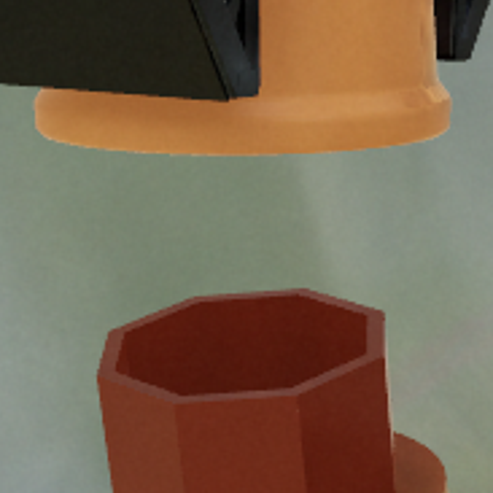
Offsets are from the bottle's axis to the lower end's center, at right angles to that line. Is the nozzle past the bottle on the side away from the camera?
No
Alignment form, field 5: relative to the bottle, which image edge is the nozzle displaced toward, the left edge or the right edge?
Right edge
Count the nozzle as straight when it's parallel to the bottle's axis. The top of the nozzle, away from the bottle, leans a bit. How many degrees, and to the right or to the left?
5° to the right
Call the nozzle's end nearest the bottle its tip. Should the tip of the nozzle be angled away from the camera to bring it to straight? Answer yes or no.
yes
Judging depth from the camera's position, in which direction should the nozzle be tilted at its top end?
Toward the camera's position
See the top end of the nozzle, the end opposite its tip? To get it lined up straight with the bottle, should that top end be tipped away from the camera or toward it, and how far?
Toward the camera, 10 degrees.
